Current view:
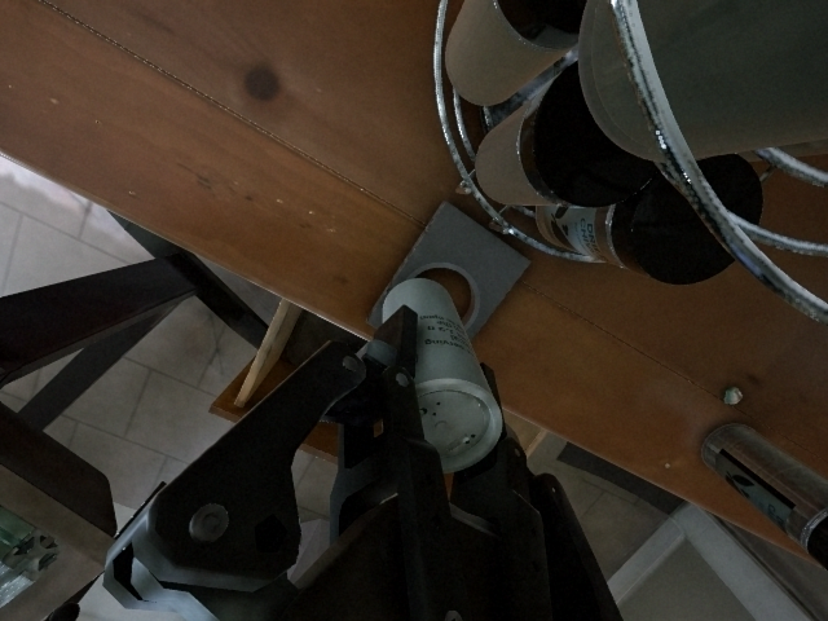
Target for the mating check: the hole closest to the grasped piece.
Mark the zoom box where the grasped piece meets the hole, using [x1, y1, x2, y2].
[320, 190, 590, 460]
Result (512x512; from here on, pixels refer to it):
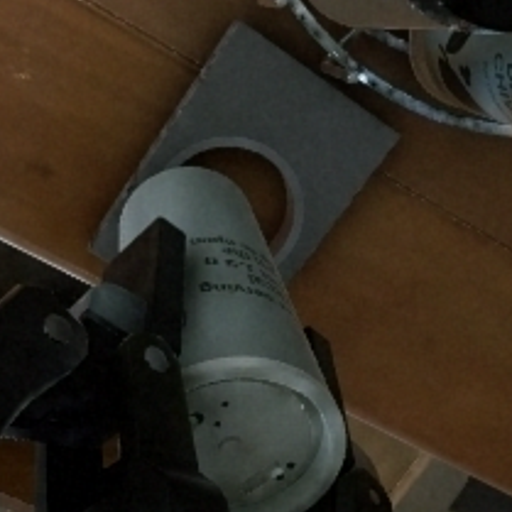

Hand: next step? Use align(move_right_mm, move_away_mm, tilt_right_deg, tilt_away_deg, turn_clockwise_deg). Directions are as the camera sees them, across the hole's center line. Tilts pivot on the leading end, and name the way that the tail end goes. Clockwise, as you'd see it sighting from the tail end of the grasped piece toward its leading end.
align(13.5, 4.1, 0, -9, 0)

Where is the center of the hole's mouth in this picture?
(226, 213)

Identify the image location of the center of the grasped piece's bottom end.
(186, 227)

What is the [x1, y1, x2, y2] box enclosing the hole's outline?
[158, 146, 294, 277]

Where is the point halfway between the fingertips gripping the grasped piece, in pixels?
(220, 298)

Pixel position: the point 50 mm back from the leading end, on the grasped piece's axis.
(206, 318)

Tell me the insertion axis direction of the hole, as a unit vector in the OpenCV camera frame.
[-0.04, -0.30, 0.95]

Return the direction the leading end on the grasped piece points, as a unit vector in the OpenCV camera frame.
[-0.08, -0.44, 0.89]

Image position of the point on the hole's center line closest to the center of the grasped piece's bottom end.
(232, 227)

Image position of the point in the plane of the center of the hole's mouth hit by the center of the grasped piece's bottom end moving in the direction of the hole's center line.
(184, 213)
